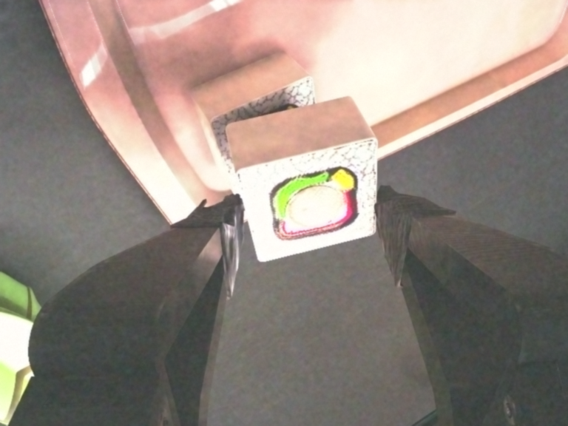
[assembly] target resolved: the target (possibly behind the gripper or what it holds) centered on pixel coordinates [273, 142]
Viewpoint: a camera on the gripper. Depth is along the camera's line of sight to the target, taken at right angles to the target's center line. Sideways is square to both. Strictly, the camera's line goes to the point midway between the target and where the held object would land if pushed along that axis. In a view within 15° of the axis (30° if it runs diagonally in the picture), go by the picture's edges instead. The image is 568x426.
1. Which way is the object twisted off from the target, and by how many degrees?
Clockwise, 3°
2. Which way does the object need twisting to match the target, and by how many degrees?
Counterclockwise, 3°
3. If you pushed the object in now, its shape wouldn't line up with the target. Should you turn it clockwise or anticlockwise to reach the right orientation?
Turn it anticlockwise.
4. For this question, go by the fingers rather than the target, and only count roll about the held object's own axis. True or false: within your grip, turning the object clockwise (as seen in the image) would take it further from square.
False
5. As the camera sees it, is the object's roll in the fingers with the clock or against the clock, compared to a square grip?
against the clock
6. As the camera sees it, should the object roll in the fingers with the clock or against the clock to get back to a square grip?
with the clock
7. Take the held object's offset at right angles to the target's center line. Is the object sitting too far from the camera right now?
No
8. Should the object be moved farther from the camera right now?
Yes
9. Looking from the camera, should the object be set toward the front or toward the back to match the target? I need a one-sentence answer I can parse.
It should be set toward the back.
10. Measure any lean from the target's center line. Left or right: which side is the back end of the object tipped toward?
Left
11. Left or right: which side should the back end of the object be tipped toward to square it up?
Right
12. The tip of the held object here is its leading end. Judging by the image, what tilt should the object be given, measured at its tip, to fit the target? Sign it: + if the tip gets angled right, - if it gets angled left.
-12°
